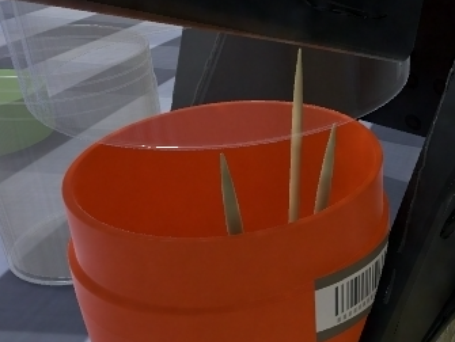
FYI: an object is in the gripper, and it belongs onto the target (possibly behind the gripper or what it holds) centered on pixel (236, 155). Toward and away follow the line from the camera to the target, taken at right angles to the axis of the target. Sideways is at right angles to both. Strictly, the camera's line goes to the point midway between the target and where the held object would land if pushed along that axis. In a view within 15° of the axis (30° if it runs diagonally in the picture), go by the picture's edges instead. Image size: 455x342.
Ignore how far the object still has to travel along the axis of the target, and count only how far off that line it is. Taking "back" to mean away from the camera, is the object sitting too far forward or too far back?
too far forward
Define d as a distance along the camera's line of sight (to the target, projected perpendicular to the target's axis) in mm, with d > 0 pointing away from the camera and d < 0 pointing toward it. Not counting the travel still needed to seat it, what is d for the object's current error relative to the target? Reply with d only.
-2.8
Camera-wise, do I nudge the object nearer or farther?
farther
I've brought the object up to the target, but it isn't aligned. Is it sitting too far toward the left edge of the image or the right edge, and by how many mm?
The right edge, 1.4 mm
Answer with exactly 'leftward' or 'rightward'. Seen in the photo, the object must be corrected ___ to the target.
leftward
